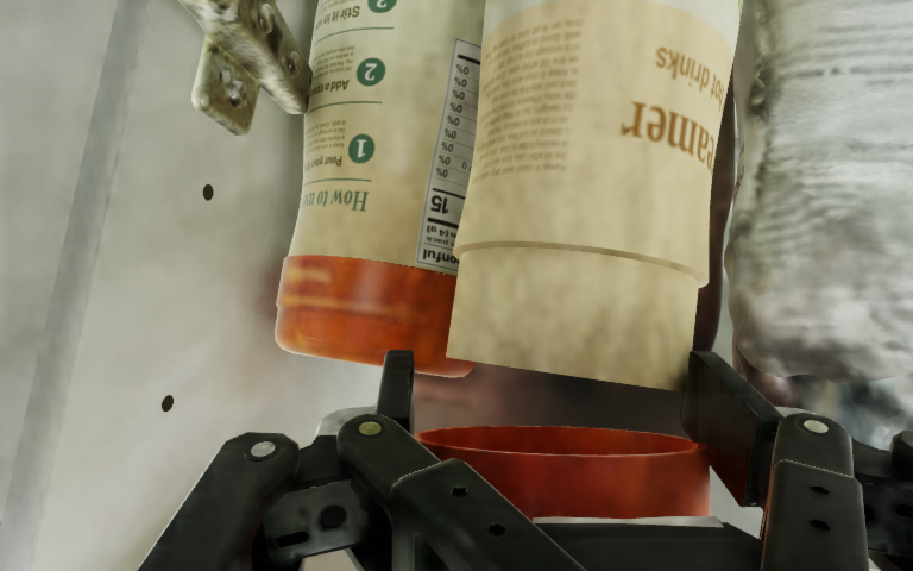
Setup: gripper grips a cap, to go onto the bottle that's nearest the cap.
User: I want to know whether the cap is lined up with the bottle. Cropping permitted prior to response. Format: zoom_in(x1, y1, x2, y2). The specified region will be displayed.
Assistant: zoom_in(280, 41, 810, 571)
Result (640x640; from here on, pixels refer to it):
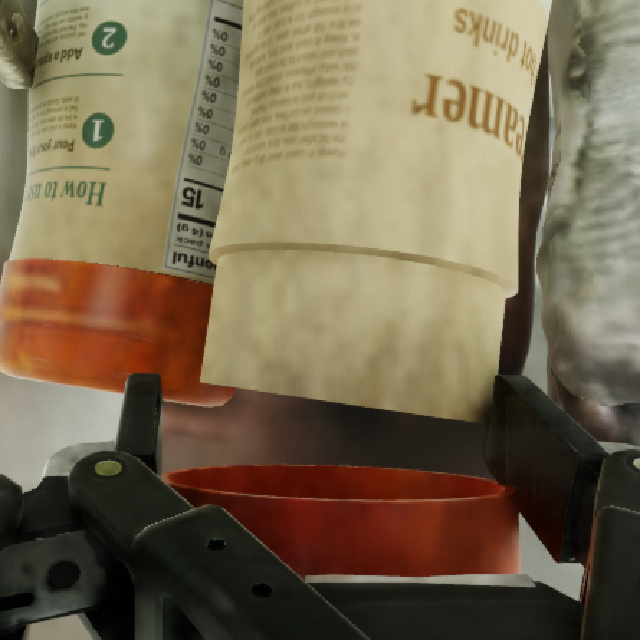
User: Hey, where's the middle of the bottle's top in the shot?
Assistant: [342, 403]
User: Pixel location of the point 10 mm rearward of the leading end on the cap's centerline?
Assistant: [331, 526]
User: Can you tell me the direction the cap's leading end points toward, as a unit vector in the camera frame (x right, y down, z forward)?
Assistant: [0.02, -0.99, 0.14]
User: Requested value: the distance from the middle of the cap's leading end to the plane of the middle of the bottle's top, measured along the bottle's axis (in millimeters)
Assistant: 16.2
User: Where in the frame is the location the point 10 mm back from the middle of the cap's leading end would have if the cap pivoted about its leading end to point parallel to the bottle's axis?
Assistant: [325, 525]
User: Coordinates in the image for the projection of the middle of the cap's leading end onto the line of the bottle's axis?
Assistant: [334, 471]
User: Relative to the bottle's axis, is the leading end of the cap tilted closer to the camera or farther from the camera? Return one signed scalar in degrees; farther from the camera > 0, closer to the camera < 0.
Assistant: 0.4
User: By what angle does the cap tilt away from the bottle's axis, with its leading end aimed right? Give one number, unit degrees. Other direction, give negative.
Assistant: -7.1
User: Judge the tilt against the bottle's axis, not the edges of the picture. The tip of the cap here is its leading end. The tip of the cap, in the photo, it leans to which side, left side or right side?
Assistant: left
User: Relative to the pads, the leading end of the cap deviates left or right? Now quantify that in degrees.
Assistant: 1.0° right
